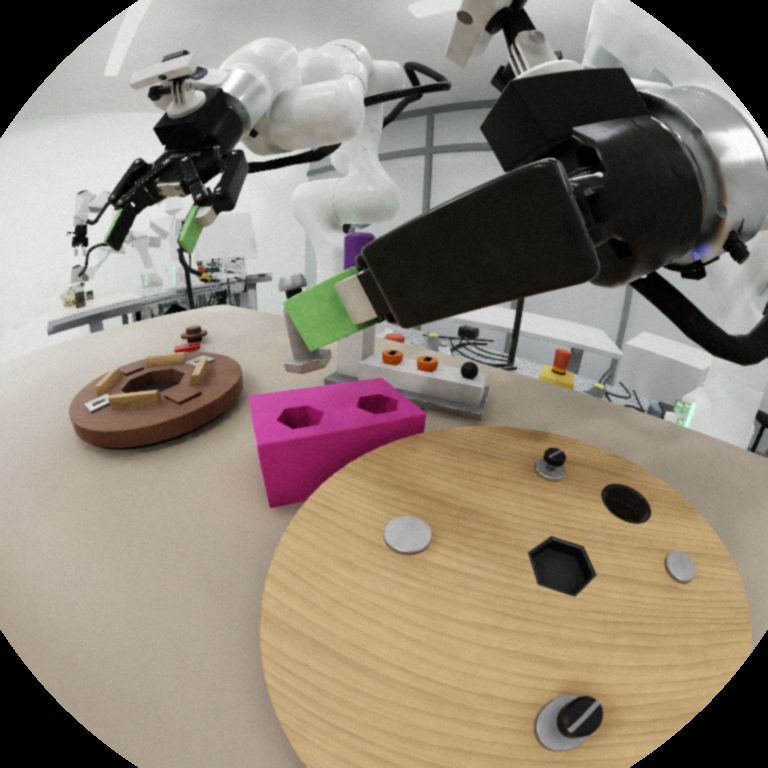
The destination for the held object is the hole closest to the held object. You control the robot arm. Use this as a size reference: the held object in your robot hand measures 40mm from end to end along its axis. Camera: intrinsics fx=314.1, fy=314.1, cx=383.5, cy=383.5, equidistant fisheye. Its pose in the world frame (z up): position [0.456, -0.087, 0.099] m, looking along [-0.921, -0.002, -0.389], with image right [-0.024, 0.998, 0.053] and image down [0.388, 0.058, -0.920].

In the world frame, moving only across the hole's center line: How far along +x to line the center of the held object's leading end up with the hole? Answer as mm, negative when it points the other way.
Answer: 3.8

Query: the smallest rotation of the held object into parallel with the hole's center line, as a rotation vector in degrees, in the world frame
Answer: [-11, 0, 0]

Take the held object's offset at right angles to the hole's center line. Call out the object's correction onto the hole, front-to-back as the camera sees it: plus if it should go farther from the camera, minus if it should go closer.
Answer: -2.5 mm

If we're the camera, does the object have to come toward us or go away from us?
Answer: toward us

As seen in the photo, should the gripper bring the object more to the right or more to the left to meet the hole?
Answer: It should bring it more to the left.

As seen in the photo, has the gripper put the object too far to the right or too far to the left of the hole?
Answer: It has put it too far to the right.

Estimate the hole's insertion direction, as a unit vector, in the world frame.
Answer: [0.00, 0.00, -1.00]

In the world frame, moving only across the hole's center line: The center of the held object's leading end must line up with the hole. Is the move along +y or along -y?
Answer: -y

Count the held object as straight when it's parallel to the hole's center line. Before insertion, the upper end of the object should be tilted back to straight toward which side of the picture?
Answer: Right

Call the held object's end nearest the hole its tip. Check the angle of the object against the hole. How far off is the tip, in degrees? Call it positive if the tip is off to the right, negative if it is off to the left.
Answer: +11°
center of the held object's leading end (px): [309, 366]
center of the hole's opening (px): [300, 416]
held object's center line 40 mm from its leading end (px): [290, 275]
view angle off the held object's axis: 73 deg
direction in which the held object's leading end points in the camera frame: [0.14, 0.91, 0.39]
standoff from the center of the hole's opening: 23.4 mm
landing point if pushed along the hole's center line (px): [311, 413]
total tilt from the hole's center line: 11 deg
